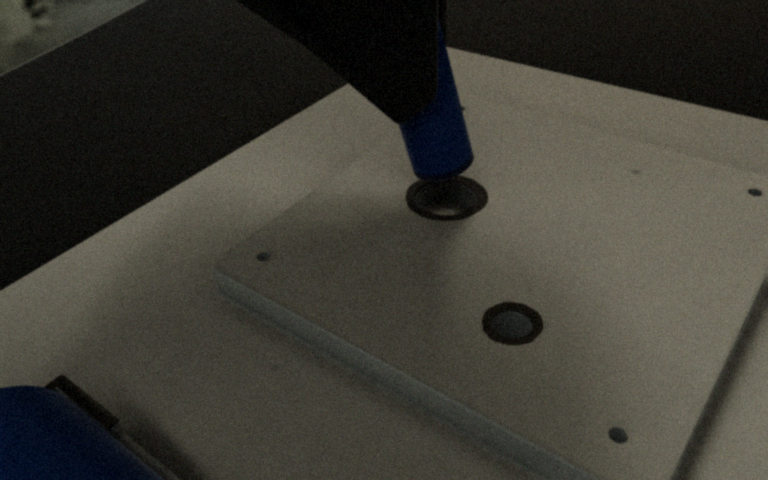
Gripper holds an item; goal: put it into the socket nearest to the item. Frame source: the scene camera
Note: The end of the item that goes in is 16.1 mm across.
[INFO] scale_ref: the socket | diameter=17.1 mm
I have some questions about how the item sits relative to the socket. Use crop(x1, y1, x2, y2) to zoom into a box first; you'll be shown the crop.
crop(330, 80, 490, 240)
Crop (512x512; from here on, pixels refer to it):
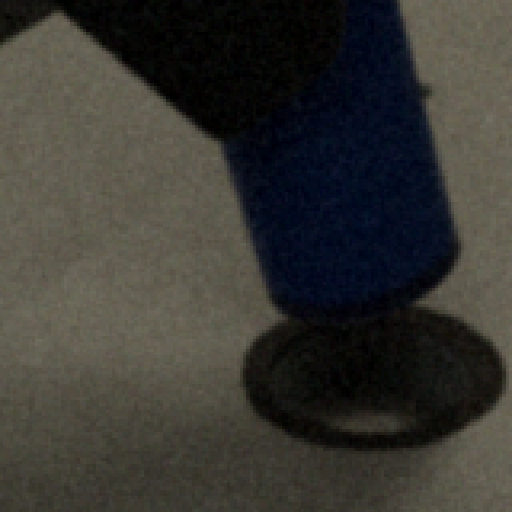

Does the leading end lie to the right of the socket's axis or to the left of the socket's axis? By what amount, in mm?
Left, 0.5 mm

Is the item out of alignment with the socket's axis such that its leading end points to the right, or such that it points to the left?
Right

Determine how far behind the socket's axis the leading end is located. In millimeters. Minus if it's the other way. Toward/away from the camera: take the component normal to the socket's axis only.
0.0
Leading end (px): (364, 272)
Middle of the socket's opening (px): (370, 372)
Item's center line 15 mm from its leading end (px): (318, 110)
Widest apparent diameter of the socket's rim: 203 px
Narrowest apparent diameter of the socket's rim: 116 px
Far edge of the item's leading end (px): (364, 222)
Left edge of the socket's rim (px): (267, 373)
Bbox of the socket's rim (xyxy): [268, 316, 471, 433]
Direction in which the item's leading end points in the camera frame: [0.29, 0.77, 0.57]
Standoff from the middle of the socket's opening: 9.9 mm
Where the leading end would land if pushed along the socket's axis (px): (364, 372)
